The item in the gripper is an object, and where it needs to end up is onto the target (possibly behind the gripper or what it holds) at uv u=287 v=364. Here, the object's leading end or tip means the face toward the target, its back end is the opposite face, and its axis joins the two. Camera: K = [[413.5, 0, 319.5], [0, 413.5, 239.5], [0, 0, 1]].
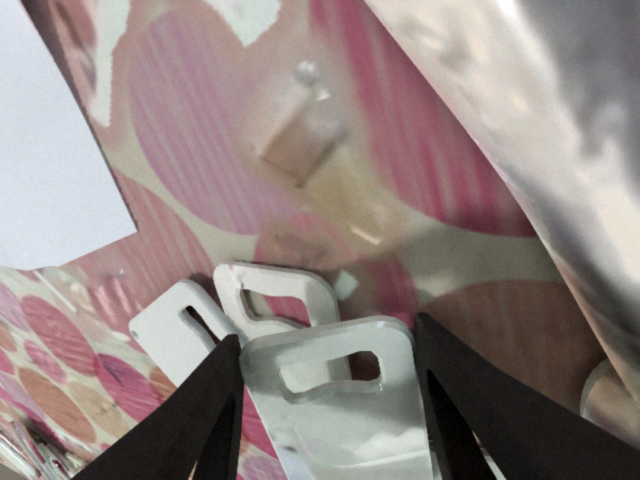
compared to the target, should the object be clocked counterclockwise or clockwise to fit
clockwise

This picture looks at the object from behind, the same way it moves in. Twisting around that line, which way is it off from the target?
Counterclockwise.

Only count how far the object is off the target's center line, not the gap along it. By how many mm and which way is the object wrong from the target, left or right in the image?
26.8 mm right

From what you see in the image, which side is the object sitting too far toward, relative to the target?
The right

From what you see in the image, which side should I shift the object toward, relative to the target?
The left

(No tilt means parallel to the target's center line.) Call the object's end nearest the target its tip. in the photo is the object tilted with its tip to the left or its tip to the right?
left

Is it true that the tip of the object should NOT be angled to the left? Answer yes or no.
yes

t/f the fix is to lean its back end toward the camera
false

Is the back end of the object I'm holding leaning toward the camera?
Yes.

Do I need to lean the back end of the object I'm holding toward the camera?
No.

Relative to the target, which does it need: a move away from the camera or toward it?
away
